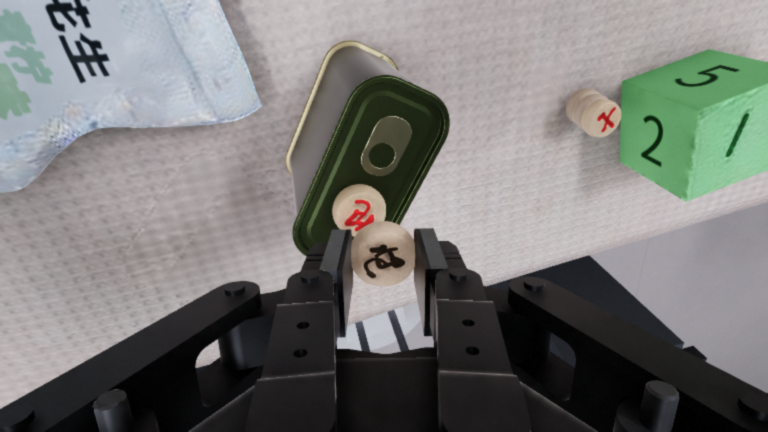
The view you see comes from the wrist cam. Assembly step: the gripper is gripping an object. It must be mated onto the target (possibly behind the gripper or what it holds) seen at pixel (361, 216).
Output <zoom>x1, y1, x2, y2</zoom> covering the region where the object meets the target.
<zoom>300, 110, 480, 290</zoom>
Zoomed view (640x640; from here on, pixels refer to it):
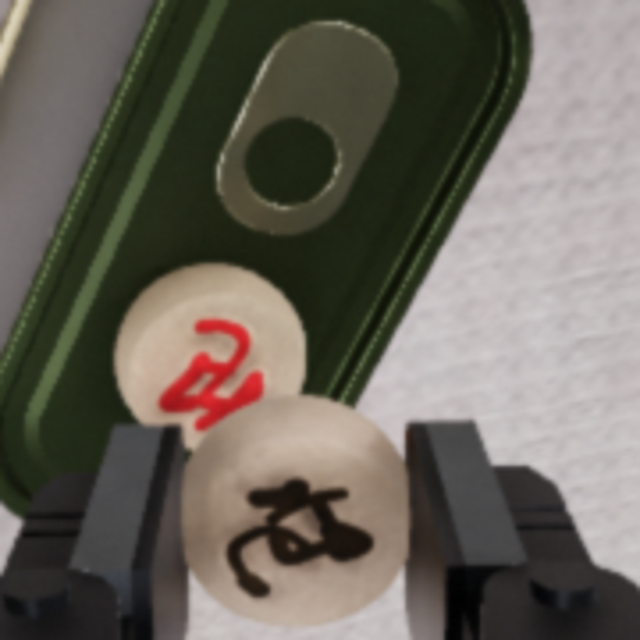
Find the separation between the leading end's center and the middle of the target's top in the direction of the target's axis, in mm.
35
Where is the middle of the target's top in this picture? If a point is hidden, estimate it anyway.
(218, 377)
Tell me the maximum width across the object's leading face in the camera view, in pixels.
222
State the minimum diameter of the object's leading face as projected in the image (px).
186
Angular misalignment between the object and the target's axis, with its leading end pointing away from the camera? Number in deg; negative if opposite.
5
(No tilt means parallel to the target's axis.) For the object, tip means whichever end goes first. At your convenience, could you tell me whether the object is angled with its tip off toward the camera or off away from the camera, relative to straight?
Away
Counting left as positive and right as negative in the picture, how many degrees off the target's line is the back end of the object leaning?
11°
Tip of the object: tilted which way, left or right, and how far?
11° to the right
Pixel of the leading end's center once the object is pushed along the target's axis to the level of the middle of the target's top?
(231, 328)
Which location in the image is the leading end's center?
(295, 485)
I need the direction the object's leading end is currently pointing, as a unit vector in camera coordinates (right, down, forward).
[-0.02, -0.49, 0.87]
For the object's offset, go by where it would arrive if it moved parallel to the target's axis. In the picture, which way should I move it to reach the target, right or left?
left
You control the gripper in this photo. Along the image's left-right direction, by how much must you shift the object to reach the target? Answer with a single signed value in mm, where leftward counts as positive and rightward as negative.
+4 mm
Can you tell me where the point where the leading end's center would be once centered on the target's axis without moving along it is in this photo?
(278, 540)
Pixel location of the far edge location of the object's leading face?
(325, 572)
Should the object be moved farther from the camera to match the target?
Yes
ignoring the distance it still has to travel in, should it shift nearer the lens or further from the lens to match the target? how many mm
further from the lens, 6 mm
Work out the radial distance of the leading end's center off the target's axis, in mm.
7
